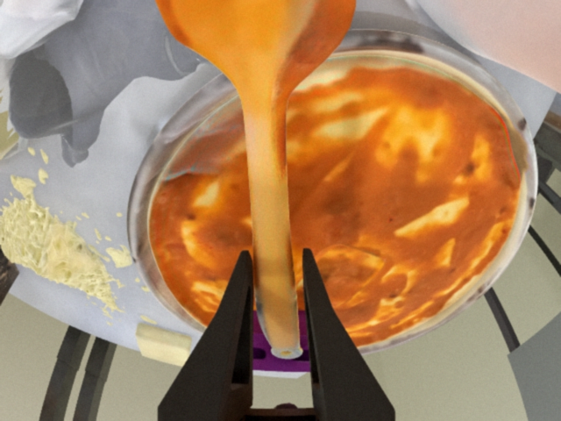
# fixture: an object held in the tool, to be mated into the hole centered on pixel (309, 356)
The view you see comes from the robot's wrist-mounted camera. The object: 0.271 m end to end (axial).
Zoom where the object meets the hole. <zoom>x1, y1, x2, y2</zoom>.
<zoom>230, 301, 350, 421</zoom>
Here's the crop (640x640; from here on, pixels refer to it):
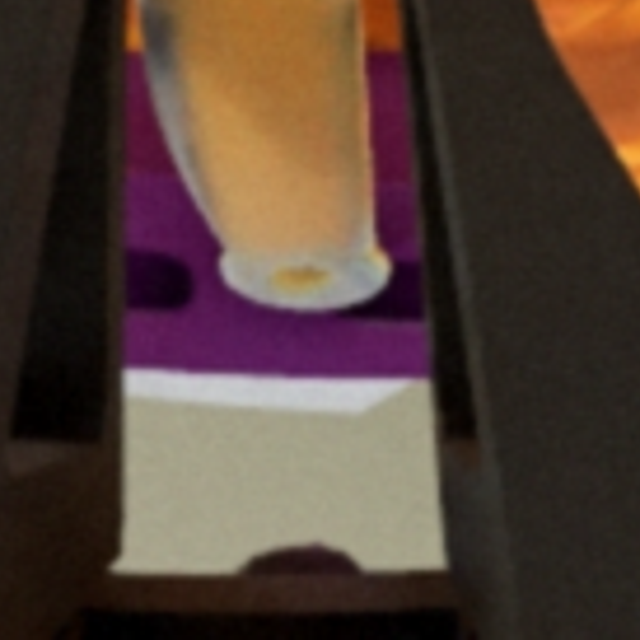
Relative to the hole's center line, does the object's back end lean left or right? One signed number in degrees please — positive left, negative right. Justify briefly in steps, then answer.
Leading end at (310, 300)
50 mm back along its center line: (280, 116)
If it were straight, that would be at (335, 316)
The difference has a component of 51.7 px left
At about 9.56 px/mm, that's 51.7 / 9.56 = 5.4 mm
Its back end leans asin(5.4 / 50) = 6° that way, so its leading end points right
Final answer: 6
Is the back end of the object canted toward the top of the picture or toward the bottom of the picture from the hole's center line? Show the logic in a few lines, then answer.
Leading end at (310, 300)
50 mm back along its center line: (280, 116)
If it were straight, that would be at (335, 316)
The difference has a component of 201.9 px toward the top of the picture
At about 9.16 px/mm, that's 201.9 / 9.16 = 22.0 mm
Its back end leans asin(22.0 / 50) = 26° that way, so its leading end points toward the bottom of the picture
Final answer: up
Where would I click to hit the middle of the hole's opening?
(423, 294)
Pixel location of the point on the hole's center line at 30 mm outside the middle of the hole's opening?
(456, 300)
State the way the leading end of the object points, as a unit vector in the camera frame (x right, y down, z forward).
[0.09, 0.84, 0.54]
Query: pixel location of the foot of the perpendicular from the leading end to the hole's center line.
(426, 294)
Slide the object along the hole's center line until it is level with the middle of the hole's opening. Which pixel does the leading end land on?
(309, 300)
